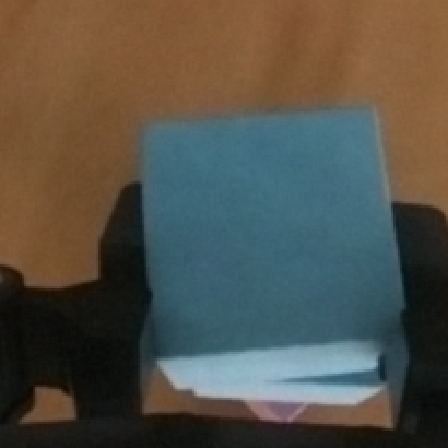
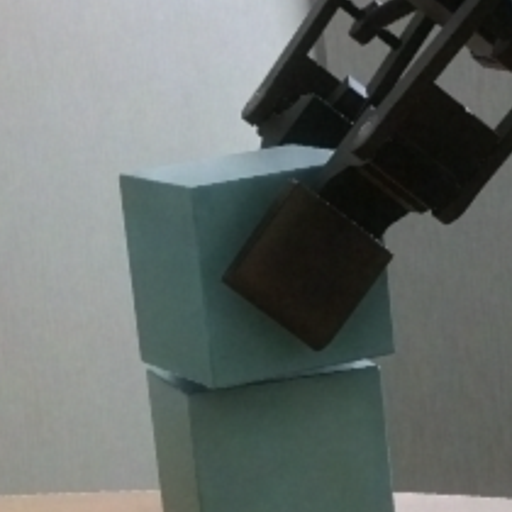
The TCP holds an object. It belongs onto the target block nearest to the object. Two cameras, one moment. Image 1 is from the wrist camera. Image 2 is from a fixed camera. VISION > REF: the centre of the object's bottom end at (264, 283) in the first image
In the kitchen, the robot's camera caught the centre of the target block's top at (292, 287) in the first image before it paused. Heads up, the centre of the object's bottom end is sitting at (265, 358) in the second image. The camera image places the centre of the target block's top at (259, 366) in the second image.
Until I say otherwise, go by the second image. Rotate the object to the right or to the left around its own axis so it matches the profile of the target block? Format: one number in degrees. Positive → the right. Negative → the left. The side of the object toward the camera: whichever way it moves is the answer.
-9
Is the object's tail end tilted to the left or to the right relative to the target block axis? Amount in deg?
0 deg
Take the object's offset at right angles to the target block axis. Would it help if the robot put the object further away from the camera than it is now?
Yes
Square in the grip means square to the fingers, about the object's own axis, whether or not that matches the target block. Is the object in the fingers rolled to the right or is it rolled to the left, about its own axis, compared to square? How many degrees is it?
right, 10 deg
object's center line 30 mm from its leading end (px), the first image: (269, 226)
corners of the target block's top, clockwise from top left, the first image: (201, 188), (389, 201), (386, 389), (187, 378)
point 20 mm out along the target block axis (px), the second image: (244, 238)
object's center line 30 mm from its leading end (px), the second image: (244, 164)
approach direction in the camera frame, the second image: [0.13, 0.98, 0.18]
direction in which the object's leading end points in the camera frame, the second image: [0.13, 0.97, 0.21]
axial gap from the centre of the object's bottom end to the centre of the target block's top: 1.7 mm
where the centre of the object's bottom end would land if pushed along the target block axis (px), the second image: (266, 369)
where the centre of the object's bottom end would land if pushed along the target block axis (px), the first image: (264, 286)
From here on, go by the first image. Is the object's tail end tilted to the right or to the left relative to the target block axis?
left
